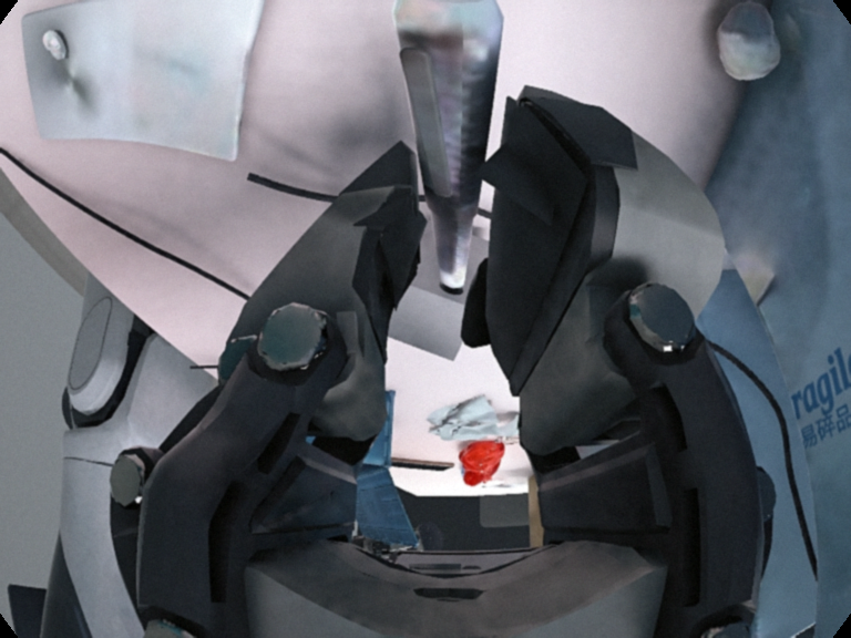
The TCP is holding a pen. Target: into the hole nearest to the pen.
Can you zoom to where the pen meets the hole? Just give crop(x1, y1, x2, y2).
crop(380, 210, 500, 330)
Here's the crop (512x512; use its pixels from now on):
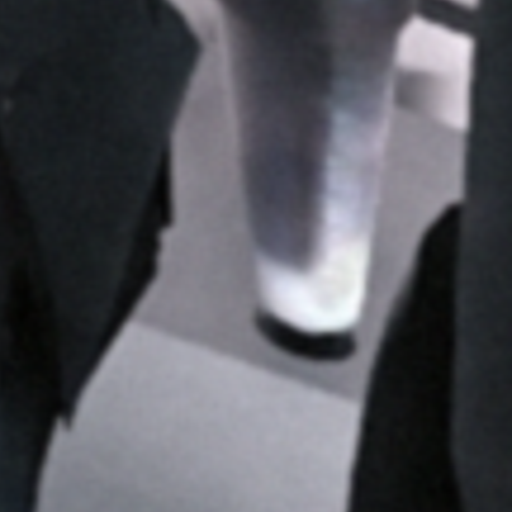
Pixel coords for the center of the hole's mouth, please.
x=304, y=331
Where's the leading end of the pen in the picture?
x=308, y=319
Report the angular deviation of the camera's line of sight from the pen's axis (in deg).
13
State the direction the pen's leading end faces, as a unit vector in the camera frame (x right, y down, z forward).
[0.08, 0.12, 0.99]
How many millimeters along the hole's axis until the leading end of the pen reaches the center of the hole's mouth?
2 mm
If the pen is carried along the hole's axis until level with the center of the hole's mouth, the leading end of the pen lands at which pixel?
x=304, y=332
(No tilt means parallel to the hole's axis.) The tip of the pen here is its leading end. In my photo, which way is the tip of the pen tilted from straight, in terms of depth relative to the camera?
Away from the camera
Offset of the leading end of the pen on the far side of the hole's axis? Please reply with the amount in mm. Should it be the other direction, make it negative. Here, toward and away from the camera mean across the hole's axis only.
0
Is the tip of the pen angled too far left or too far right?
Too far right
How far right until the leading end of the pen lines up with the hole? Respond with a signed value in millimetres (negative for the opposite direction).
0
